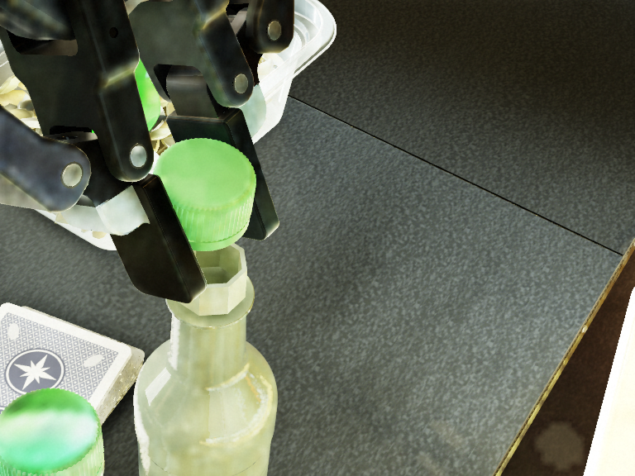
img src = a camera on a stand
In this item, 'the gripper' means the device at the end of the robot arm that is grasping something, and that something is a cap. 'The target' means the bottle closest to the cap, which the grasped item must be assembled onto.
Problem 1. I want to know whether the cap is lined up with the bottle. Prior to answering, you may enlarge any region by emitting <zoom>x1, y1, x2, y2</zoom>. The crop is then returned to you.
<zoom>30, 100, 330, 400</zoom>
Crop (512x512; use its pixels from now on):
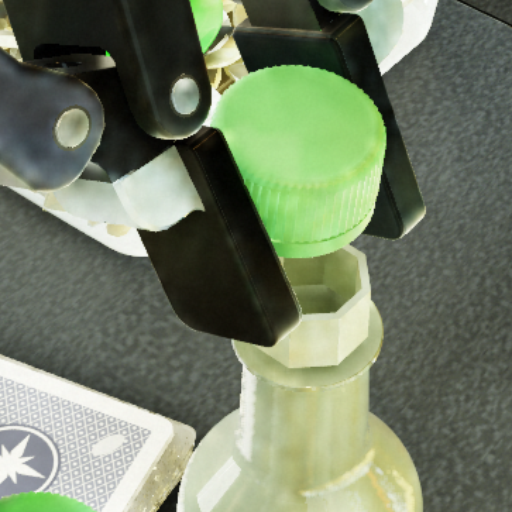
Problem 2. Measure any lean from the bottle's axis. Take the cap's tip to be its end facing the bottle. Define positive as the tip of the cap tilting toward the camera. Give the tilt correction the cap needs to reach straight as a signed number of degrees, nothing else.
3
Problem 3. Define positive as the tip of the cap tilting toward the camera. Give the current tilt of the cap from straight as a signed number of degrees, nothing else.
-3
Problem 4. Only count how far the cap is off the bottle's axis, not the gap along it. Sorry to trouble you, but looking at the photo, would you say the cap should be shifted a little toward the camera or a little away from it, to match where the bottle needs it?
away
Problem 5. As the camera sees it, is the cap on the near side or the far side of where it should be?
the near side
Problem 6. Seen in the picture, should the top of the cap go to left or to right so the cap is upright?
left
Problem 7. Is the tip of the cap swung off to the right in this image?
No.
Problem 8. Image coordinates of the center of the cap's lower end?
[290, 192]
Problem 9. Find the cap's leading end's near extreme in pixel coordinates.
[287, 258]
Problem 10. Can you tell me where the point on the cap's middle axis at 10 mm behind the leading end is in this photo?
[296, 149]
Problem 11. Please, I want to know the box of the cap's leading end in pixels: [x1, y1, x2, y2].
[205, 130, 374, 258]
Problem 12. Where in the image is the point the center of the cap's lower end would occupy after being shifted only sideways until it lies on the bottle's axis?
[313, 159]
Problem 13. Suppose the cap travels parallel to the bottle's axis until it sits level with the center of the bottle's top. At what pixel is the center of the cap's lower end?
[287, 307]
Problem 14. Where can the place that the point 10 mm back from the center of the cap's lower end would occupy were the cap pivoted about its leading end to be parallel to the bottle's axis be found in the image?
[291, 146]
